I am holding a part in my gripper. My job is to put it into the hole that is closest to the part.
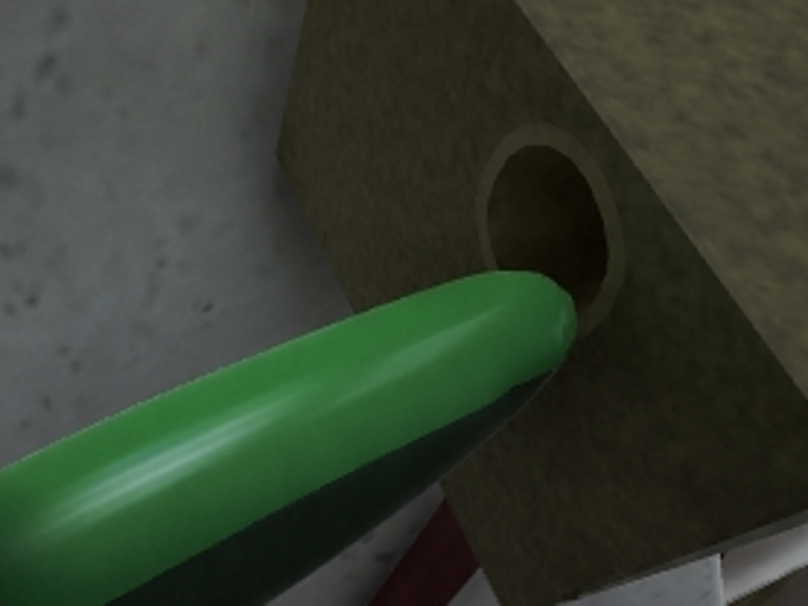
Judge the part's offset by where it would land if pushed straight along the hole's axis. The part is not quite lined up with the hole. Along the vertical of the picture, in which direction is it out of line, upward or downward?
Downward
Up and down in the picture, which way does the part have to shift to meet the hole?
Up
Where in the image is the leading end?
(559, 297)
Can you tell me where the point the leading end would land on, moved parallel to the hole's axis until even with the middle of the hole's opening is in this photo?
(594, 287)
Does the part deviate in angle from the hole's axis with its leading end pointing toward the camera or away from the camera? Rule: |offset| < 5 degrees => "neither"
neither
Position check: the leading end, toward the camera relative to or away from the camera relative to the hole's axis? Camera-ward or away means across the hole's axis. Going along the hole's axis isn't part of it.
toward
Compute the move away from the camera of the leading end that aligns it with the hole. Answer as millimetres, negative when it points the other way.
4.7
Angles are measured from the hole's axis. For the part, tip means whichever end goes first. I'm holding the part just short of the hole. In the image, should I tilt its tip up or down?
Down
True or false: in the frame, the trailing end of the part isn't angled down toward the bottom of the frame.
False
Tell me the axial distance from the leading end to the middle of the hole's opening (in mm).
3.2 mm
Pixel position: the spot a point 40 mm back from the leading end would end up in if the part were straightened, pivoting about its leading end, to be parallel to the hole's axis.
(97, 435)
